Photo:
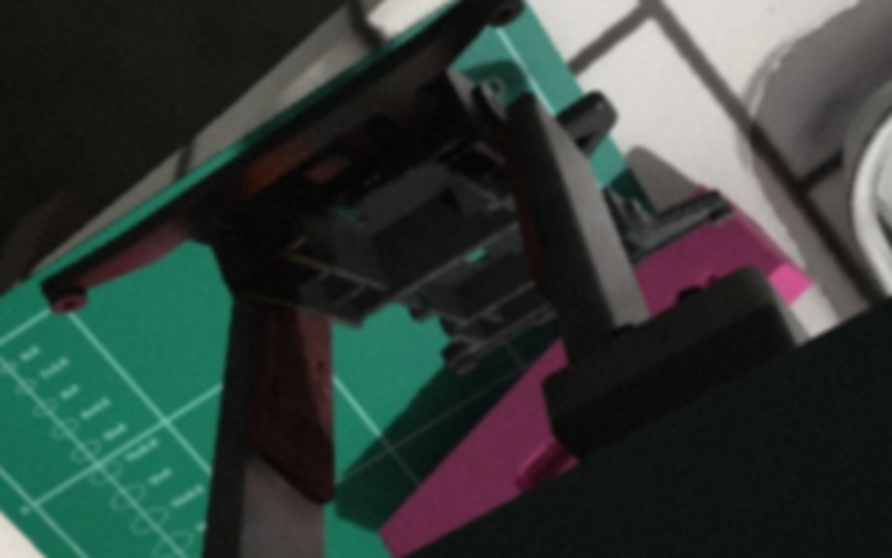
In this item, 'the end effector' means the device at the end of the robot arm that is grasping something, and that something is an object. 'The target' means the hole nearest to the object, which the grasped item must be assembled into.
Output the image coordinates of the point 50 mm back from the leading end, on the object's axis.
(512, 250)
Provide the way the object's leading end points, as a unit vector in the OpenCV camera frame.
[0.43, 0.25, 0.87]
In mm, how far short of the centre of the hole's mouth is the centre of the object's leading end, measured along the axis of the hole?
45.6 mm
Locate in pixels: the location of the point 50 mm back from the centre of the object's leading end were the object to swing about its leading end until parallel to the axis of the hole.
(477, 235)
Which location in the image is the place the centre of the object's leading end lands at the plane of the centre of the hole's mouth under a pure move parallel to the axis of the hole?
(668, 324)
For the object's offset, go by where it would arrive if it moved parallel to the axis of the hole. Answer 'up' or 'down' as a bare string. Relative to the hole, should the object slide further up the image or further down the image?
down
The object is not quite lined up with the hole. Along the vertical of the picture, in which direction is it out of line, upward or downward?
Upward
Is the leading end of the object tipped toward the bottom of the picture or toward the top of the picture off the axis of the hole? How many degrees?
up, 1°
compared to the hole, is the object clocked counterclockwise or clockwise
clockwise
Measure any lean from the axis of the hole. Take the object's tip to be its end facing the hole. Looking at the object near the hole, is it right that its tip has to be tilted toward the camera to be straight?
Yes
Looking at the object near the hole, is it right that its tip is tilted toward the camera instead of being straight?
No
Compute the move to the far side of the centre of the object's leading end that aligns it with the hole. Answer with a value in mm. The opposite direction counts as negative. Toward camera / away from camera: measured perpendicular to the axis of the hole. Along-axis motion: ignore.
7.6
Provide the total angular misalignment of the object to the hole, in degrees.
11°
